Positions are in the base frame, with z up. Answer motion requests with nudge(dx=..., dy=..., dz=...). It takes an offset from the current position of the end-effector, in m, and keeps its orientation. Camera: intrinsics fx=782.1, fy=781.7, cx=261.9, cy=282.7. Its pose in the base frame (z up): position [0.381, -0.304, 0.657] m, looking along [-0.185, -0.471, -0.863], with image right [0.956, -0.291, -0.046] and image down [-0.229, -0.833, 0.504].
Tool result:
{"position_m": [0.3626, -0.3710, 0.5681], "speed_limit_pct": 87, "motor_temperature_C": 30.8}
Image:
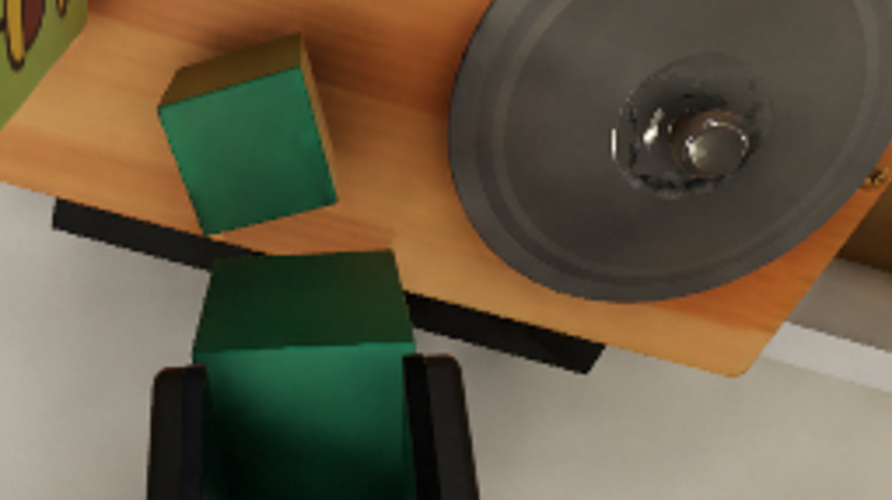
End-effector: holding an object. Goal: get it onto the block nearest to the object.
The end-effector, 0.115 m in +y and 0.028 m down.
nudge(dx=0.0000, dy=0.1150, dz=-0.0280)

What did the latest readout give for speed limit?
87%
